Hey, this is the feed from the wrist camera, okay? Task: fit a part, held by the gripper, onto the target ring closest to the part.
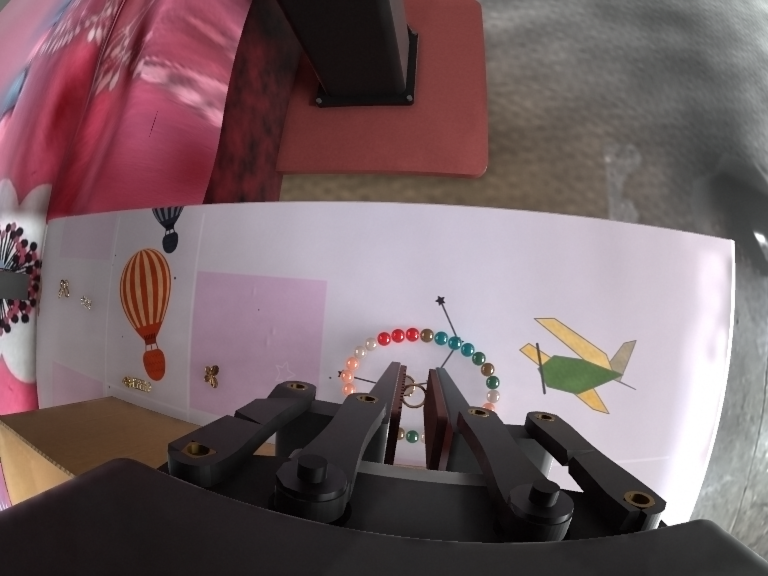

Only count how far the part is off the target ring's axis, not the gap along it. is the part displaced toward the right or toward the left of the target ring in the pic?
toward the right
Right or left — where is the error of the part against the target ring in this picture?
Right
